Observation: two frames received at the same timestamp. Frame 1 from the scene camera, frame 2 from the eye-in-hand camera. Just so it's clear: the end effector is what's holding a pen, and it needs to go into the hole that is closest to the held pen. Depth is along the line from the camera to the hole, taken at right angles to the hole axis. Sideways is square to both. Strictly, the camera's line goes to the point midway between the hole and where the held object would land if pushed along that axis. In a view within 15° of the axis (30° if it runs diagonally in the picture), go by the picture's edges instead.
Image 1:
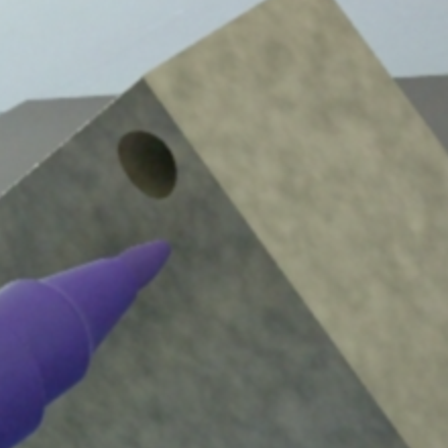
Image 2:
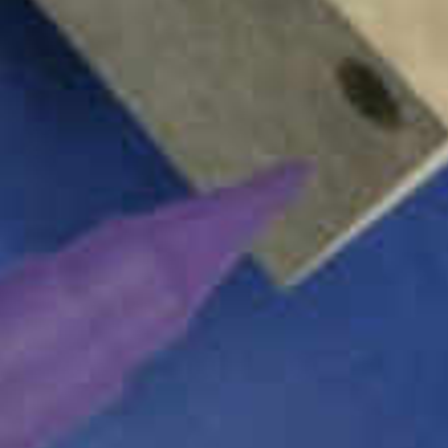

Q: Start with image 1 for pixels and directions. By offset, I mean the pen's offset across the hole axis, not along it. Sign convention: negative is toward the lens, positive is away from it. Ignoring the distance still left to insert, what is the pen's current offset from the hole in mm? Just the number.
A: -1.3
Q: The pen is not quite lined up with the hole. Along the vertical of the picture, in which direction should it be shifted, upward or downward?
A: Upward
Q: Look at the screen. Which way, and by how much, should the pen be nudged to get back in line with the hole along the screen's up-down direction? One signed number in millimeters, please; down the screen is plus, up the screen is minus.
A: -8.8 mm
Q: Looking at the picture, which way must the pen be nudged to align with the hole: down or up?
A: Up
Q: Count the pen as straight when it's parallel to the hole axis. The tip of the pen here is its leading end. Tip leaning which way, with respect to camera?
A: Toward the camera.
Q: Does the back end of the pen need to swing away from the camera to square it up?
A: No
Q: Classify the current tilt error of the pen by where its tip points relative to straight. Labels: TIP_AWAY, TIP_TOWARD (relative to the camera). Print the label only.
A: TIP_TOWARD
